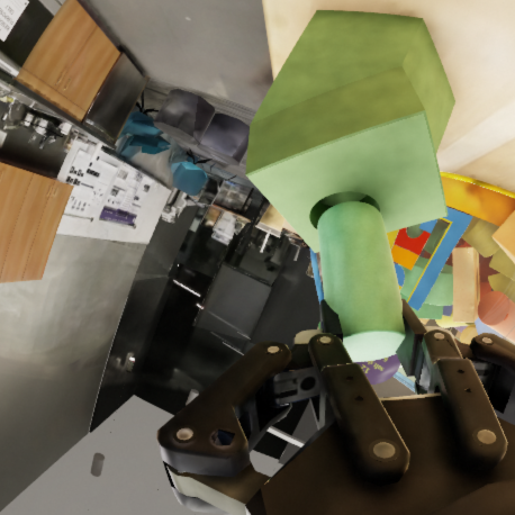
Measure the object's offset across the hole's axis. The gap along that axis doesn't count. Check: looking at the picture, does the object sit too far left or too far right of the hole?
Too far right
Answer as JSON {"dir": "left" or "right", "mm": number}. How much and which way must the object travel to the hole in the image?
{"dir": "left", "mm": 2.2}
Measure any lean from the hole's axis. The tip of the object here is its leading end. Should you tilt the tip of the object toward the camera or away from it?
toward
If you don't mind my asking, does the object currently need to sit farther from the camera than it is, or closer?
closer
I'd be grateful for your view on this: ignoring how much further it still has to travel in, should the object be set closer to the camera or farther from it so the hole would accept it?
closer
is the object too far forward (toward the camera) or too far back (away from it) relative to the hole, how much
too far back, 2.1 mm
